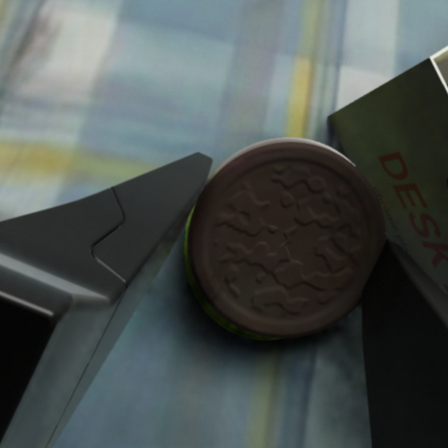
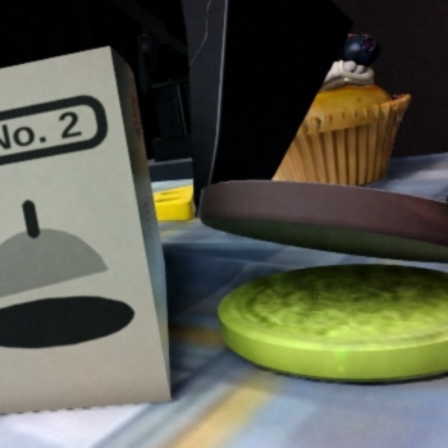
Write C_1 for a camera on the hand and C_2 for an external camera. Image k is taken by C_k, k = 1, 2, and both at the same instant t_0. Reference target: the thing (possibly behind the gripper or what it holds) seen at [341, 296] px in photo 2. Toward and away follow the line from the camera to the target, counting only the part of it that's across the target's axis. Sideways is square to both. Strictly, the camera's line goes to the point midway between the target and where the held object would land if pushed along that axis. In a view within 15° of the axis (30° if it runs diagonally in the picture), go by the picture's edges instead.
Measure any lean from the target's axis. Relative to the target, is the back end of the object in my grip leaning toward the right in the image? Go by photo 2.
Yes
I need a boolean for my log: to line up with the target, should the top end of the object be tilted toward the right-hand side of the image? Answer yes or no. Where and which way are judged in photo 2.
no
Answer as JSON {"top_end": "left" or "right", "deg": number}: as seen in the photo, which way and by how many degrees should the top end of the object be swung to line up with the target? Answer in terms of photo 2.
{"top_end": "left", "deg": 14}
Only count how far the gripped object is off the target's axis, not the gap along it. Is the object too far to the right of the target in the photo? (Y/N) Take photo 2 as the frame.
N
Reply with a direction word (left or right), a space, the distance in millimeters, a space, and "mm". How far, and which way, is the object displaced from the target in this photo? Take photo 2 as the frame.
left 1.2 mm
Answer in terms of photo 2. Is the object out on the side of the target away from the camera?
No
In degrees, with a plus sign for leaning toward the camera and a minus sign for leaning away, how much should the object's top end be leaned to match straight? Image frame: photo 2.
+19°
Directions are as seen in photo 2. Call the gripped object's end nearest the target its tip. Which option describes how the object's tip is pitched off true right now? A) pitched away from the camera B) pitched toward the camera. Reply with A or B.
B
